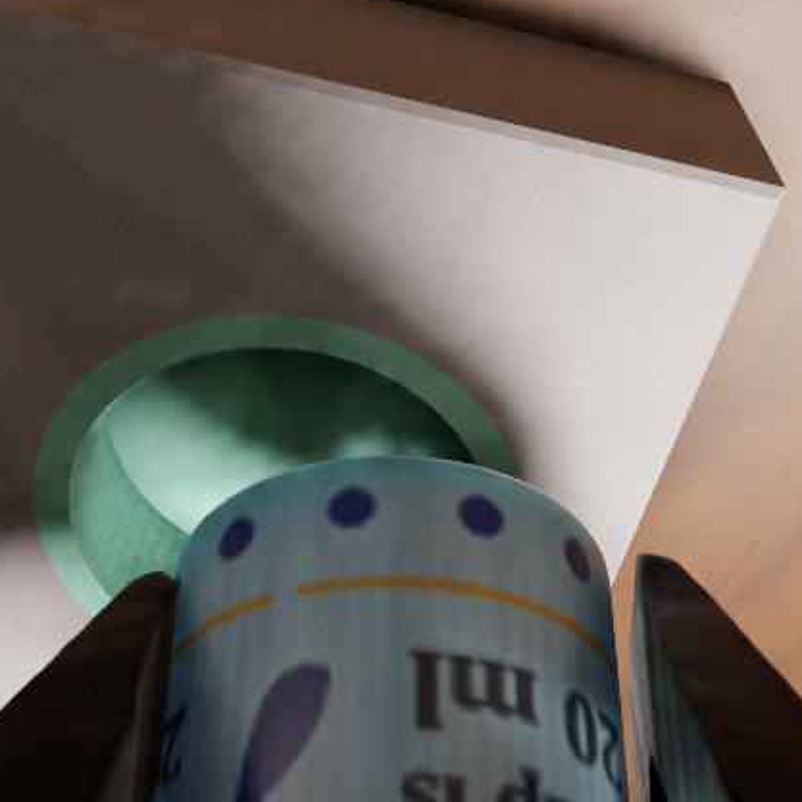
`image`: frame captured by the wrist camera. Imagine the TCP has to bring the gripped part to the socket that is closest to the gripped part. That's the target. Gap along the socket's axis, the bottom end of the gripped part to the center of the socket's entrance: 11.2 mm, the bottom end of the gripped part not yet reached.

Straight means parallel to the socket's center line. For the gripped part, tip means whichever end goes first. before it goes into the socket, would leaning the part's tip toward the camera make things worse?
yes

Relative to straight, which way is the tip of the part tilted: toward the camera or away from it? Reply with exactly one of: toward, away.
toward

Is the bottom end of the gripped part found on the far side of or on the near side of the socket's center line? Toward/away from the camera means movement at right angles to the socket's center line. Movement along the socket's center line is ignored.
near side

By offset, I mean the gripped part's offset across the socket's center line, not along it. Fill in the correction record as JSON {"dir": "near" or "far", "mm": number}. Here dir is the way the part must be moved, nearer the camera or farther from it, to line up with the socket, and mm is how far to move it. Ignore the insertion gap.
{"dir": "far", "mm": 5}

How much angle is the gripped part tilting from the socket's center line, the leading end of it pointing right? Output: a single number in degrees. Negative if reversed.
-3

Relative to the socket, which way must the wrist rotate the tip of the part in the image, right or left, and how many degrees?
Right, 3 degrees

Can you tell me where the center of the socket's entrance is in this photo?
(279, 524)

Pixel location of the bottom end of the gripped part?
(391, 582)

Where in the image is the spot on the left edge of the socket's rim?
(68, 503)

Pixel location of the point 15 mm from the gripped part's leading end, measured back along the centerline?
(390, 758)

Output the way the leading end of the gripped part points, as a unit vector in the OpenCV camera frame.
[-0.01, -0.73, 0.68]

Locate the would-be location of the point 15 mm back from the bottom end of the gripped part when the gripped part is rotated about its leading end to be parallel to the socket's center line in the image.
(384, 730)

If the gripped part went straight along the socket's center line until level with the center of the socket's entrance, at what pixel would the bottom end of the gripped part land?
(395, 494)
